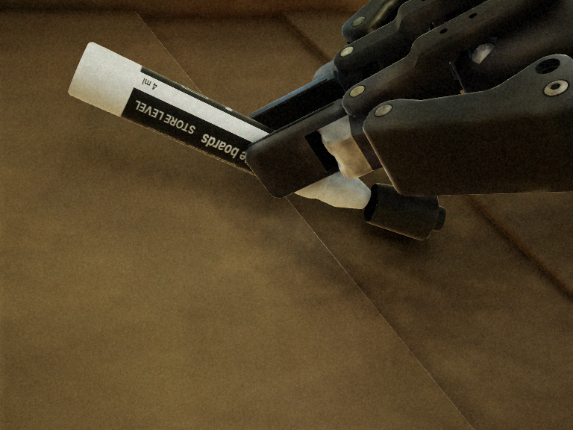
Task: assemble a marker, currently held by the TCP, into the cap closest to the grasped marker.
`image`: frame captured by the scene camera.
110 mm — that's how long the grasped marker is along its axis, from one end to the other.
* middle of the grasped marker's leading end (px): (364, 199)
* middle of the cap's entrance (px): (371, 202)
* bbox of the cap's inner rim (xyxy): [364, 183, 378, 221]
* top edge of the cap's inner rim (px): (376, 183)
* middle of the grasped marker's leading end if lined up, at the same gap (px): (364, 201)
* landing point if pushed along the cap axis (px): (371, 200)
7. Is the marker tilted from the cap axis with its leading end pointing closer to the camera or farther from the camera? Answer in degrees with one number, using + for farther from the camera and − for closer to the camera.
9
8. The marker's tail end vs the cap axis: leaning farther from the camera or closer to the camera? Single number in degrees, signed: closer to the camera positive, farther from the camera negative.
9
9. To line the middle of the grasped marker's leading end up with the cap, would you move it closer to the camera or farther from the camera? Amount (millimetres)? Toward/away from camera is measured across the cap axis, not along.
closer, 0.5 mm
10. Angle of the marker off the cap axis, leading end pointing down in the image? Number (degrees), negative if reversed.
10
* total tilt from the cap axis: 14°
